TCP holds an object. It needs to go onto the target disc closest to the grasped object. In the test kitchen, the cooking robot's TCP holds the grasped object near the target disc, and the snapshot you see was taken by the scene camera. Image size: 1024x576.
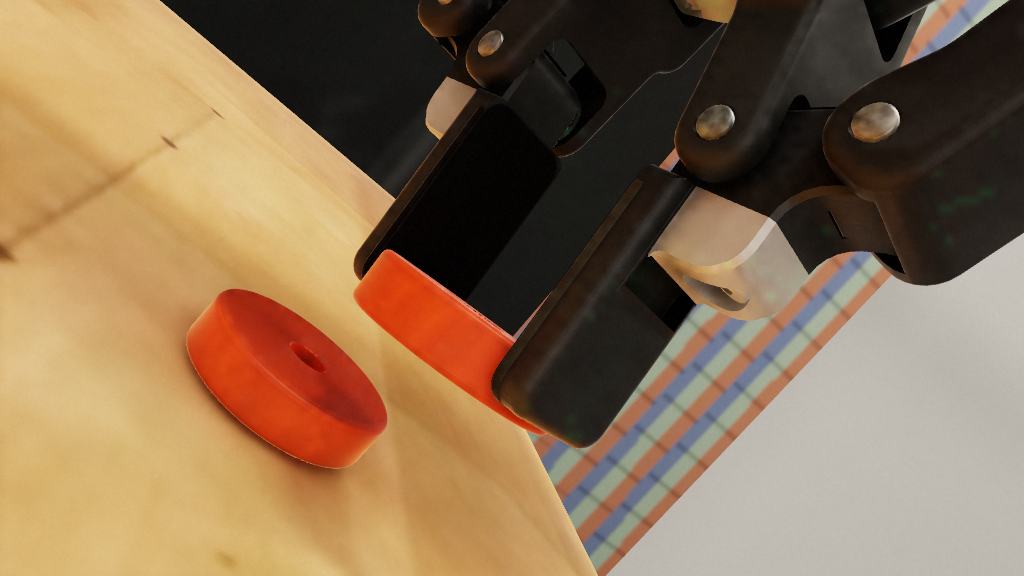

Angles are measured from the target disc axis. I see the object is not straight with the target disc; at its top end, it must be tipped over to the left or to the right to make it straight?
It must be tipped to the right.

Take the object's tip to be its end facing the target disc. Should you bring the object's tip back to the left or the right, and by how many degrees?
The left, 5°

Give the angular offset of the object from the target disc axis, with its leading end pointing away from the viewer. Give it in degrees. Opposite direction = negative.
-7

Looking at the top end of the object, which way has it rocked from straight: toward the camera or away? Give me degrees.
Away from the camera, 7°

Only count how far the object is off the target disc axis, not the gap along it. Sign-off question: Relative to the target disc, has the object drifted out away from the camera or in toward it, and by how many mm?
In toward the camera, 16.6 mm
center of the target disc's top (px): [308, 356]
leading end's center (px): [448, 365]
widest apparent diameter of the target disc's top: 216 px
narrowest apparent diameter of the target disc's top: 67 px
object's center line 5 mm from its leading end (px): [467, 339]
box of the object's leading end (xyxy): [349, 295, 544, 438]
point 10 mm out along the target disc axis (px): [345, 315]
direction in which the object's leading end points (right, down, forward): [-0.59, 0.81, -0.03]
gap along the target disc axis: 18.7 mm
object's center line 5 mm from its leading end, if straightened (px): [469, 341]
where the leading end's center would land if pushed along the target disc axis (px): [369, 452]
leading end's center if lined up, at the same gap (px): [378, 278]
